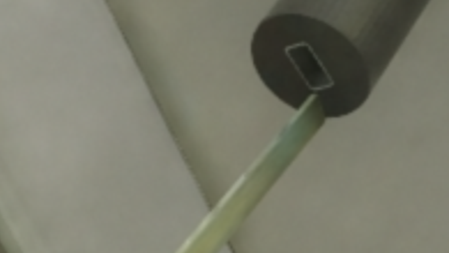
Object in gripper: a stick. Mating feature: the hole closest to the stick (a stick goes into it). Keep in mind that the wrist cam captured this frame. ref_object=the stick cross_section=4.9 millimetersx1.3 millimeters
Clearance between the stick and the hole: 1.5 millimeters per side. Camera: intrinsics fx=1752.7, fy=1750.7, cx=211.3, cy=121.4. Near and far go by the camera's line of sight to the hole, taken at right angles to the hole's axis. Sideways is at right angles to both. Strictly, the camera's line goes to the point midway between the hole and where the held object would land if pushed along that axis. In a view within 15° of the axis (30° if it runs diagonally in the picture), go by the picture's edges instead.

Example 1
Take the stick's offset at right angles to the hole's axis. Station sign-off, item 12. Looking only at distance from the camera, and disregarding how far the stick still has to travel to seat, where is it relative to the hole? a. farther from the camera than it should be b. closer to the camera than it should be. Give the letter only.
a
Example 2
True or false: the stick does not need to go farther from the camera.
True
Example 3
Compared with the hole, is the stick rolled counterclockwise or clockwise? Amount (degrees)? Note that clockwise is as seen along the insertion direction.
Clockwise, 14°
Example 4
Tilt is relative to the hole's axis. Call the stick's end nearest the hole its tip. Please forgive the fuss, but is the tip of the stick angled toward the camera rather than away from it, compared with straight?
No
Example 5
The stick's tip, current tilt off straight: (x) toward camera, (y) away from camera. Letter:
y
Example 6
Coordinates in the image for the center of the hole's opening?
[309, 66]
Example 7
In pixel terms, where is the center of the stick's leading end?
[318, 107]
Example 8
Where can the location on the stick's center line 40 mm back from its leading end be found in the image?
[211, 236]
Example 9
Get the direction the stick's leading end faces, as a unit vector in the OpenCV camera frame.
[0.41, -0.44, 0.80]
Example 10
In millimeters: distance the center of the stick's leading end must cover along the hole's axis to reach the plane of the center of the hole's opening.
1.4 mm
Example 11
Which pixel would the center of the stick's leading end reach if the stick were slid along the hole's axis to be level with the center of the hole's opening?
[322, 102]
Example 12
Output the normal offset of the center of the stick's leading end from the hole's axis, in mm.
6.8 mm
